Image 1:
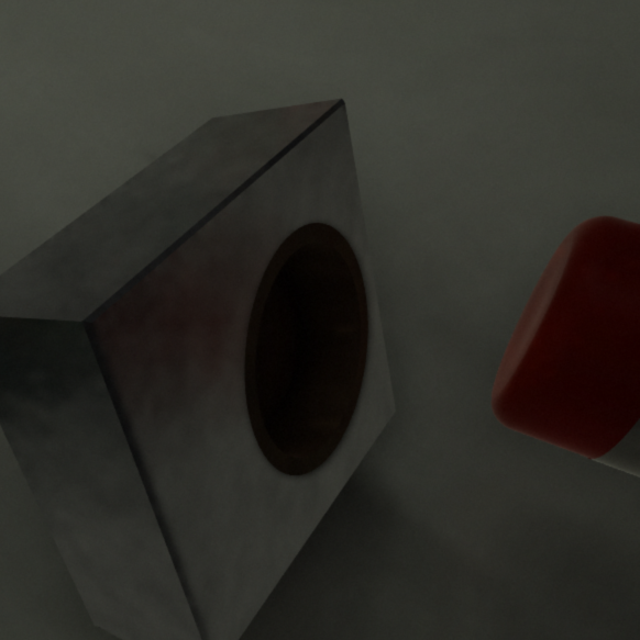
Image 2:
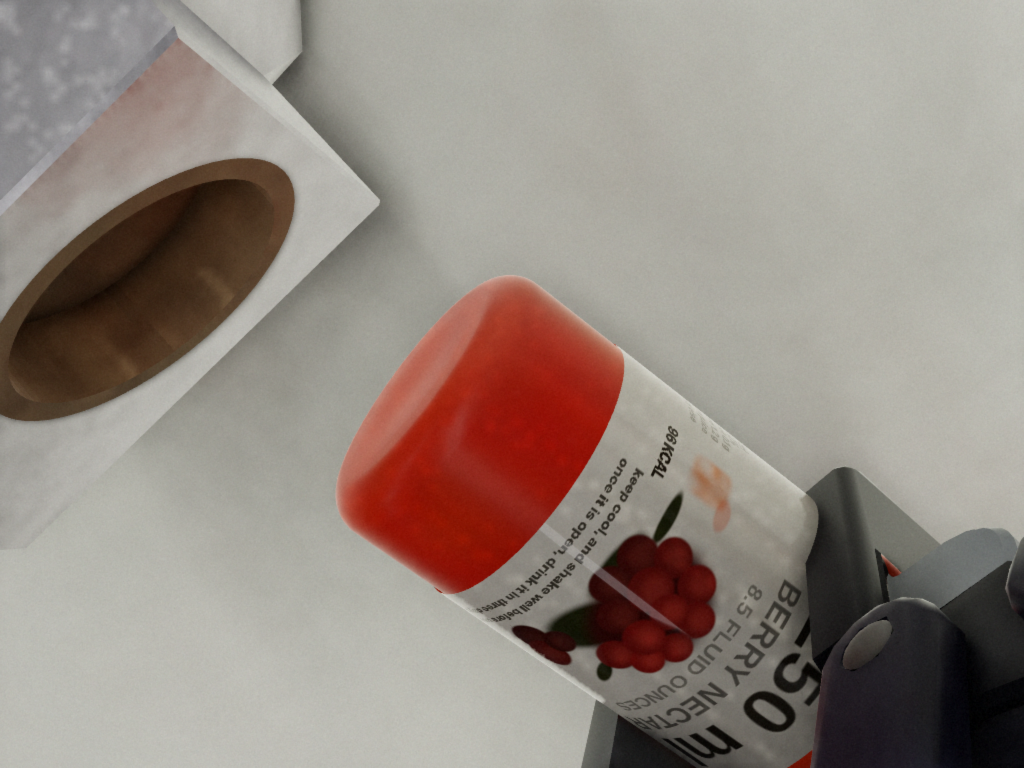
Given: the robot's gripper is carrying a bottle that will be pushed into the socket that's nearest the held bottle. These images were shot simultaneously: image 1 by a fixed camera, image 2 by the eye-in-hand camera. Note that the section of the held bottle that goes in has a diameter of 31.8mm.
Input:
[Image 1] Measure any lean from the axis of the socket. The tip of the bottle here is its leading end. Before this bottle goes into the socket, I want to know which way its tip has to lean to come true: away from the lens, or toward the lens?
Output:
Away from the lens

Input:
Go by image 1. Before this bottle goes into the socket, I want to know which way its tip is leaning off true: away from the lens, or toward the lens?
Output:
Toward the lens

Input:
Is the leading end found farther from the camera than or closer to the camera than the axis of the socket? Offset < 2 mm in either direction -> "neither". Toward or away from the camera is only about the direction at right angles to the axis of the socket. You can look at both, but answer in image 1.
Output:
Farther

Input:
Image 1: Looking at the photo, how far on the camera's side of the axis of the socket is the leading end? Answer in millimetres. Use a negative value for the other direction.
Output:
-12.8

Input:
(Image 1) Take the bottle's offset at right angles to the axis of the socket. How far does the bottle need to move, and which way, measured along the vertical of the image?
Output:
6.8 mm toward the bottom

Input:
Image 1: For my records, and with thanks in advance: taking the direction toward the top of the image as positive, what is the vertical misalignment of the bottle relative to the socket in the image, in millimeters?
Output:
+6.8 mm

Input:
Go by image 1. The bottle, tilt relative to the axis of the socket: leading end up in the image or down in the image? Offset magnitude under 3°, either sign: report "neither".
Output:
Up

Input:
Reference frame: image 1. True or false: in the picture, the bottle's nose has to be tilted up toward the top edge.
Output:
False
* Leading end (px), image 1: (530, 317)
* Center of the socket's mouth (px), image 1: (312, 351)
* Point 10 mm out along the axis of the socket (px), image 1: (375, 356)
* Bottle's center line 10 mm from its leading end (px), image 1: (604, 341)
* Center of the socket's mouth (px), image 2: (149, 295)
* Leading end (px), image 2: (412, 383)
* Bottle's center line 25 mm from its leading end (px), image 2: (596, 517)
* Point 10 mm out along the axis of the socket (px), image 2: (207, 362)
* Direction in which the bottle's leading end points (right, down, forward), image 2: [-0.77, -0.58, -0.25]
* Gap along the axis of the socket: 26.7 mm
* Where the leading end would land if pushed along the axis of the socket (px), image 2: (250, 203)
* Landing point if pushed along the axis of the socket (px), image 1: (353, 311)
